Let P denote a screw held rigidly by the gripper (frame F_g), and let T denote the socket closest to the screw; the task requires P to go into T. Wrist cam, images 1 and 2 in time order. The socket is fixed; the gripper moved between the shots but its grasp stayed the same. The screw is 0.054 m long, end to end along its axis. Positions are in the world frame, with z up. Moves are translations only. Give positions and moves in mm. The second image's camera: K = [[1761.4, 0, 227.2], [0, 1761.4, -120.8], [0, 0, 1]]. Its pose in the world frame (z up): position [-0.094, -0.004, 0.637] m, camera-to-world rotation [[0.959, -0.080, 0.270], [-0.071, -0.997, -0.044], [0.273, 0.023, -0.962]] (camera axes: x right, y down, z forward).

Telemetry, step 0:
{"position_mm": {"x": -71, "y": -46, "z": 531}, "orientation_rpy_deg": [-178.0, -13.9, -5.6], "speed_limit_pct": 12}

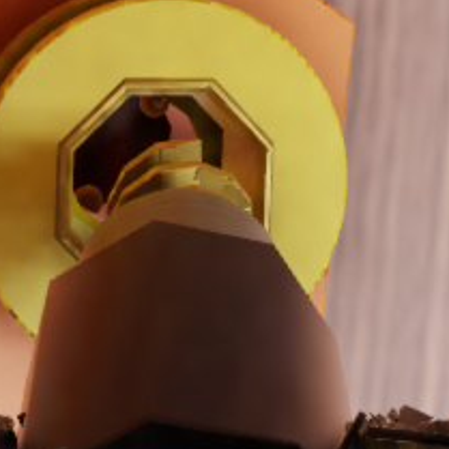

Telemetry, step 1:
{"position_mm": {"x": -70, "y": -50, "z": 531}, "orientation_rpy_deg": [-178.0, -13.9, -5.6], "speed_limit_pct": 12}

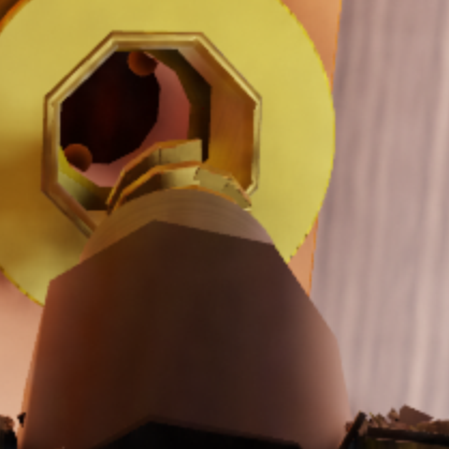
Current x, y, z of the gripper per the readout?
{"x": -70, "y": -50, "z": 531}

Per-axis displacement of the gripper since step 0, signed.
{"x": 1, "y": -4, "z": 0}

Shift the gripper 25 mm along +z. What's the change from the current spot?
{"x": 0, "y": 0, "z": 25}
